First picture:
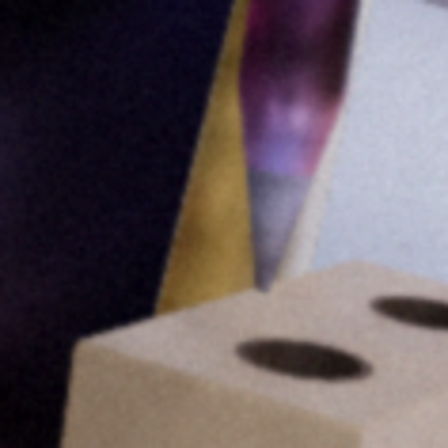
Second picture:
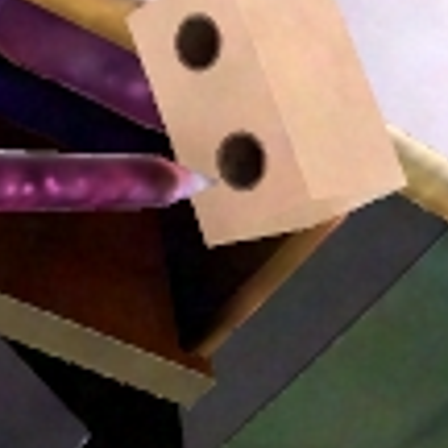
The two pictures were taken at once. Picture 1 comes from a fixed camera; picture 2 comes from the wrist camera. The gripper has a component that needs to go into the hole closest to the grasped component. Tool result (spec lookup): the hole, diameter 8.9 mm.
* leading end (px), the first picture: [262, 290]
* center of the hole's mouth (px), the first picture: [304, 359]
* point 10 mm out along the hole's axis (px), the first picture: [324, 230]
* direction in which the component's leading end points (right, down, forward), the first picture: [-0.15, 0.98, 0.13]
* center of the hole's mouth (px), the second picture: [241, 161]
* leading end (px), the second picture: [216, 182]
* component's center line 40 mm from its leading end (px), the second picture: [40, 181]
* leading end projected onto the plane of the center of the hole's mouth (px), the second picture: [232, 180]
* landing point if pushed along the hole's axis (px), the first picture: [252, 354]
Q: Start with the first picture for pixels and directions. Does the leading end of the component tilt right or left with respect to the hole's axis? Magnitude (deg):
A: 0 degrees
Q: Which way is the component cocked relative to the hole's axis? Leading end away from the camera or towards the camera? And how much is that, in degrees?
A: towards, 6 degrees
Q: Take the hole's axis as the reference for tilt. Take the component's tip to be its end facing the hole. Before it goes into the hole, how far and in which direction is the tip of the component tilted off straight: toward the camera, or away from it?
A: 6° toward the camera
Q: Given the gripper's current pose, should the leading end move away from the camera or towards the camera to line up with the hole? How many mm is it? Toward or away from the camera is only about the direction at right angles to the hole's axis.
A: away, 0.7 mm
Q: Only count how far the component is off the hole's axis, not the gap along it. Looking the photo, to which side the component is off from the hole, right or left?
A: Left
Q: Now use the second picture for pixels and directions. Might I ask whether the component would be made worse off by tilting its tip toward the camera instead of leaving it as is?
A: Yes
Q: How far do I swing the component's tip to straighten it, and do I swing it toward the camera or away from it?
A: 4°, away from the camera
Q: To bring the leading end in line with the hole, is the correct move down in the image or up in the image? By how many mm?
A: up, 3.1 mm
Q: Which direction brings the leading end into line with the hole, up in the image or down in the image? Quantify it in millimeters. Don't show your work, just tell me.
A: up, 3.1 mm
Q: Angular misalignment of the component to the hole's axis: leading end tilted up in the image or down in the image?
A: down
